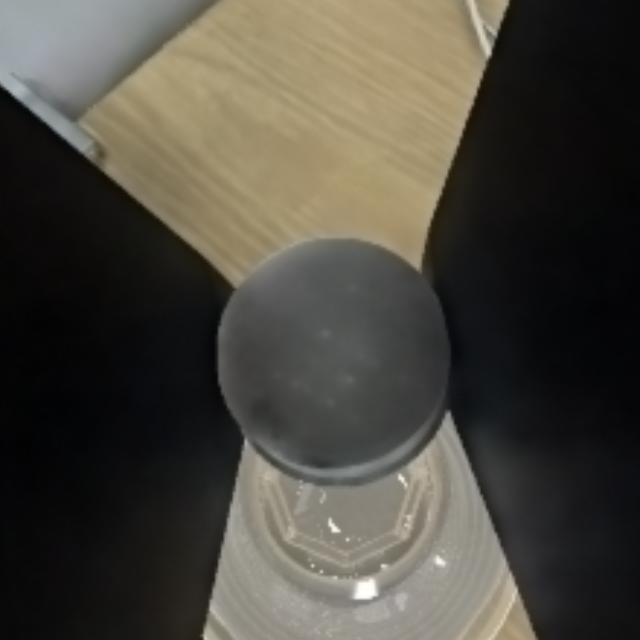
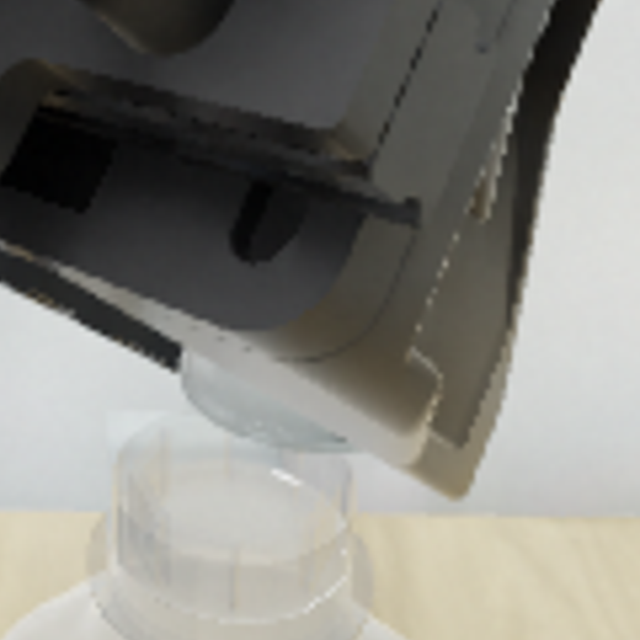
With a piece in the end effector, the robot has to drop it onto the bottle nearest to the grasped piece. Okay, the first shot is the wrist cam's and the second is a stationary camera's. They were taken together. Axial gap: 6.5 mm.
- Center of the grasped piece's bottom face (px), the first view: [339, 367]
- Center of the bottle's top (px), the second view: [235, 475]
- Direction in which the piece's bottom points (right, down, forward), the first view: [0.09, 0.41, 0.91]
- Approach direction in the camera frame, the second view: [0.00, 0.91, 0.40]
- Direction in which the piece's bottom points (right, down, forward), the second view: [0.04, 0.94, 0.35]
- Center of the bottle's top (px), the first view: [344, 472]
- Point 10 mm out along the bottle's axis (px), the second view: [240, 395]
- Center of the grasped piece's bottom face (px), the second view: [314, 377]
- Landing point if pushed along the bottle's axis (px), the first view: [339, 377]
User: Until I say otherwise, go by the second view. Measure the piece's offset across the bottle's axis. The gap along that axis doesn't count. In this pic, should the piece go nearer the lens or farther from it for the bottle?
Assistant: Nearer
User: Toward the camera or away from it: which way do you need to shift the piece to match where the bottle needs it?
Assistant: Toward
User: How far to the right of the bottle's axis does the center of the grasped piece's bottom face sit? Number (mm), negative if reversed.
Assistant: +7.4
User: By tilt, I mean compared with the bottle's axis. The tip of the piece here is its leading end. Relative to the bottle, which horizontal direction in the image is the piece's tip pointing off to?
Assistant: Right
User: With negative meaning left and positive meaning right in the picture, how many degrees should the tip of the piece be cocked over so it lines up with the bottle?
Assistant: -3°
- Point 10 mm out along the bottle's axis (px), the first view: [344, 465]
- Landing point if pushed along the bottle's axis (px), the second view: [309, 427]
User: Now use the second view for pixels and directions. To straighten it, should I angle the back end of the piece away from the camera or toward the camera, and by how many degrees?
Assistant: Toward the camera, 3 degrees
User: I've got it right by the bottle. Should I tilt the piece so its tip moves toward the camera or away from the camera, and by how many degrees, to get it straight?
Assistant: Tip away from the camera, 3°
